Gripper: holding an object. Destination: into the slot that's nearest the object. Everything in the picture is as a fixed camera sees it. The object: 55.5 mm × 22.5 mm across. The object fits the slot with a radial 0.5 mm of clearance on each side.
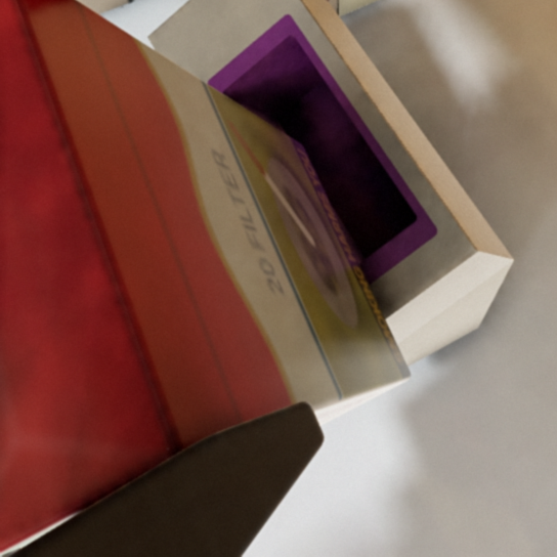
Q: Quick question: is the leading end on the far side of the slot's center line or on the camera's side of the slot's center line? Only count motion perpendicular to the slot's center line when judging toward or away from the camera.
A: camera's side

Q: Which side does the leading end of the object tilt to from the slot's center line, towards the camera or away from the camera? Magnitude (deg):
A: away, 4.1°

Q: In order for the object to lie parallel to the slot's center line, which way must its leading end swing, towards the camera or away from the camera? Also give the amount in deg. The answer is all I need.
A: towards, 4.1°

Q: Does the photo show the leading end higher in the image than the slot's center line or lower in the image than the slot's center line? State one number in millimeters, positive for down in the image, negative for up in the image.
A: 27.6

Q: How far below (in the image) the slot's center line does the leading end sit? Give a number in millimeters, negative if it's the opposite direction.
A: 27.6

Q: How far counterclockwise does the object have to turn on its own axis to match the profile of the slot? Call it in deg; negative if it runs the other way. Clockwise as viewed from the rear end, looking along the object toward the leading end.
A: 7.0

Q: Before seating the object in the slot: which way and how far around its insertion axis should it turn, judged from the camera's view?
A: counterclockwise 7.0°

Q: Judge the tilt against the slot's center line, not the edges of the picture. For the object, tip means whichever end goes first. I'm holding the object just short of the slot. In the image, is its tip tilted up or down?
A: Down

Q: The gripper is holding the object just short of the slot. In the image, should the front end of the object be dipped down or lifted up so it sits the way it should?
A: up

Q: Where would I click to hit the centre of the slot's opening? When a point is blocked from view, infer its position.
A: [313, 151]

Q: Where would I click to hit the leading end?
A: [309, 278]

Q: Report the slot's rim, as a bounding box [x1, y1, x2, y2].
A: [221, 32, 418, 281]

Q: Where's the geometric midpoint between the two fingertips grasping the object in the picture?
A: [173, 170]

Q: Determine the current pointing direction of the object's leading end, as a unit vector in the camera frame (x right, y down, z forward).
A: [0.25, 0.21, 0.95]

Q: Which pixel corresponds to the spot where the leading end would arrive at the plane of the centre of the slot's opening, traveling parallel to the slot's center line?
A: [327, 279]

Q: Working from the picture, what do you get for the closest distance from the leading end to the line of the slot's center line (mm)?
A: 29.8 mm

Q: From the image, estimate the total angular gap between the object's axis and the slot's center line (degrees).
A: 5.3°
